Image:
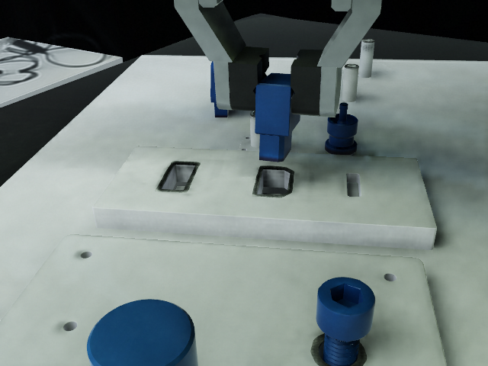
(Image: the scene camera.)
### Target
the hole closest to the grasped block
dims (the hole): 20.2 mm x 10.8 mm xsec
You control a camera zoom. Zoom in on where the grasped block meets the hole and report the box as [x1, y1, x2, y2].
[200, 40, 410, 250]
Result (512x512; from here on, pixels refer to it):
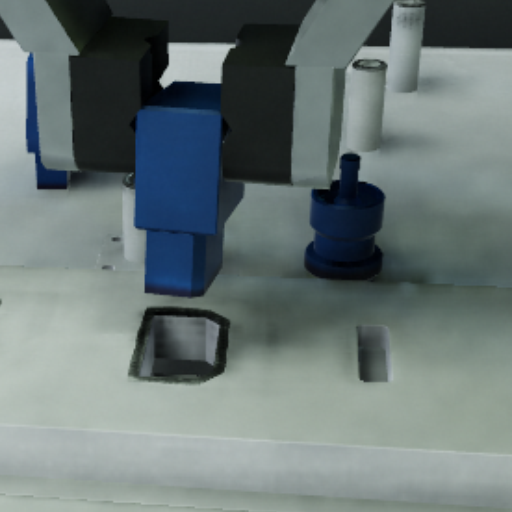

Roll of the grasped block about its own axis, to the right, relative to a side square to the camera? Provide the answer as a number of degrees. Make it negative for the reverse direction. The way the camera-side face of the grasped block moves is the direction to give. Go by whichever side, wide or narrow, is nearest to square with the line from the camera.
-12
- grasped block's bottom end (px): (185, 278)
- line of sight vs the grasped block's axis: 71 degrees
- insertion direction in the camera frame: [0.03, 0.87, 0.50]

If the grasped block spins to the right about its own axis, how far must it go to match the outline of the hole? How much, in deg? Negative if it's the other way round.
7

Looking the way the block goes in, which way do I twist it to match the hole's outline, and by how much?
Counterclockwise, 7°
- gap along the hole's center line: 14.1 mm
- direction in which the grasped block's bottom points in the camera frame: [-0.02, 0.93, 0.37]

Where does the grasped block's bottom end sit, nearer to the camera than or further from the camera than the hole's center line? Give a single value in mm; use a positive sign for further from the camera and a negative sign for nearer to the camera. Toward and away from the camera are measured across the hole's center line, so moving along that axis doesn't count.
-5.6

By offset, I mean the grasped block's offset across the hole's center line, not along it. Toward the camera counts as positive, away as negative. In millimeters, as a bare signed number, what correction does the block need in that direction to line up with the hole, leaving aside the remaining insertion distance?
-5.6

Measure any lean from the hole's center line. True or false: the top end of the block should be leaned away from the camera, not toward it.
False

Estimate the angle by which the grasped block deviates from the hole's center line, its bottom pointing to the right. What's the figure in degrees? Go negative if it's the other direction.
-2
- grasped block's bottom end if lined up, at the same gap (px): (181, 261)
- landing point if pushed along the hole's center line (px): (185, 362)
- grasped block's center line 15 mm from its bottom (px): (189, 176)
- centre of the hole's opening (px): (181, 343)
